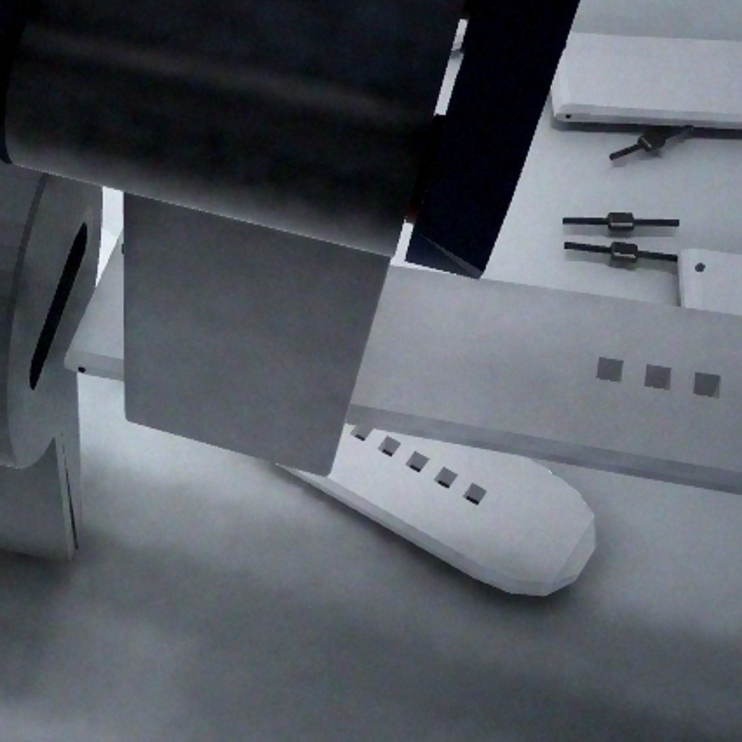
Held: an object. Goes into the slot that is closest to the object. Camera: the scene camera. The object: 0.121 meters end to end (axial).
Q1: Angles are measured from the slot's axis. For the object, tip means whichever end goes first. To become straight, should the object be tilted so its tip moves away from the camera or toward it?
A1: It should be tilted so its tip moves toward the camera.
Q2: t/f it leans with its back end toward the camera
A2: true
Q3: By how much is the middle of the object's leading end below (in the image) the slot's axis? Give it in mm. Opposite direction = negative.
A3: -1.4
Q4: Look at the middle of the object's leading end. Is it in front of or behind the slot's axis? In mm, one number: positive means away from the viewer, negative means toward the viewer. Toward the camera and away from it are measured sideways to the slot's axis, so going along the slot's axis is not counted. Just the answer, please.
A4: 7.9
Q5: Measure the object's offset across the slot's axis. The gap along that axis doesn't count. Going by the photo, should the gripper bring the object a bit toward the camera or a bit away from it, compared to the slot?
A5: A bit toward the camera, 7.9 mm.
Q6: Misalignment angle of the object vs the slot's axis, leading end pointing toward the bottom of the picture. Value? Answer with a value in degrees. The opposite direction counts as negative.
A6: 1
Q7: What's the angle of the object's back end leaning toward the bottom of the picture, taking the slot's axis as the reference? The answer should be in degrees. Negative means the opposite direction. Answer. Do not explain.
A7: -1
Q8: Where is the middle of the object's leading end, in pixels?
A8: (95, 294)
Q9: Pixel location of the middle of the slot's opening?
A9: (59, 300)
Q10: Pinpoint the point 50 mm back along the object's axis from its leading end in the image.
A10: (555, 369)
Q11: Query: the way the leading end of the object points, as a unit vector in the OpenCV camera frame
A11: [-0.93, -0.17, 0.32]
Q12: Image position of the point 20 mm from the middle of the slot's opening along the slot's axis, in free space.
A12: (241, 332)
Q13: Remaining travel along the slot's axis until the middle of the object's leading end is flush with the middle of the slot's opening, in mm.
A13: 2.3 mm
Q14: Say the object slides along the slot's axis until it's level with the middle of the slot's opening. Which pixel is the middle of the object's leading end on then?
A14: (76, 290)
